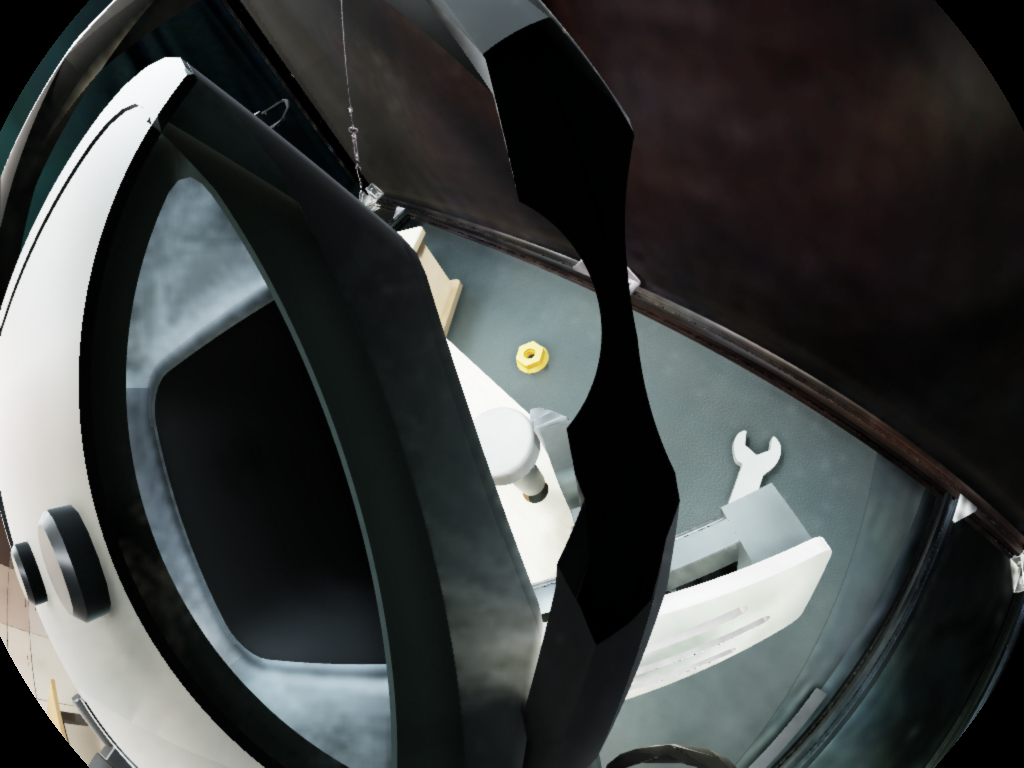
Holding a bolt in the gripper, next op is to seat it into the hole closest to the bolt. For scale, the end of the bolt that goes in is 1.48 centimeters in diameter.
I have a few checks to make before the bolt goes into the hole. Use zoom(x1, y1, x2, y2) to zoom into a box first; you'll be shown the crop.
zoom(470, 420, 570, 520)
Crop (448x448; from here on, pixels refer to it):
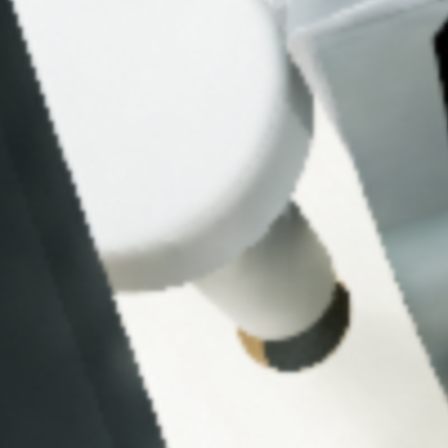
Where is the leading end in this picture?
(278, 283)
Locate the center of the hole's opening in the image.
(292, 313)
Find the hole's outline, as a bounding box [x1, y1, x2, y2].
[235, 256, 350, 372]
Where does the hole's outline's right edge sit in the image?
(351, 307)
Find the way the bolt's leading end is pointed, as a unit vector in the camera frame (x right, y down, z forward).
[0.33, 0.54, 0.77]
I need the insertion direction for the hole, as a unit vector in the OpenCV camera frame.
[0.33, 0.47, 0.82]
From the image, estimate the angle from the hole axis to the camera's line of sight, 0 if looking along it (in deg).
21
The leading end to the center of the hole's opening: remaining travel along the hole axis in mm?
15.4 mm
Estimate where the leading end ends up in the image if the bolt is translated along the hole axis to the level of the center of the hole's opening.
(312, 313)
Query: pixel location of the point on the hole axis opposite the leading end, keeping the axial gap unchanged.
(257, 284)
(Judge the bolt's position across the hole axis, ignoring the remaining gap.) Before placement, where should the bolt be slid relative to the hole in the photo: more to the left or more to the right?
It should be slid more to the left.
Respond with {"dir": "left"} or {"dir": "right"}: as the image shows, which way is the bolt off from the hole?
{"dir": "right"}
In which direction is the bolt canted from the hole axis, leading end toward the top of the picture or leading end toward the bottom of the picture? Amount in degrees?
5° down
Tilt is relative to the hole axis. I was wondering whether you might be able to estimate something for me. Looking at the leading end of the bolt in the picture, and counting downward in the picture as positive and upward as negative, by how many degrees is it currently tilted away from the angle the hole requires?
+5°
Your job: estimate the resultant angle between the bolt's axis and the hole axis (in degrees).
5
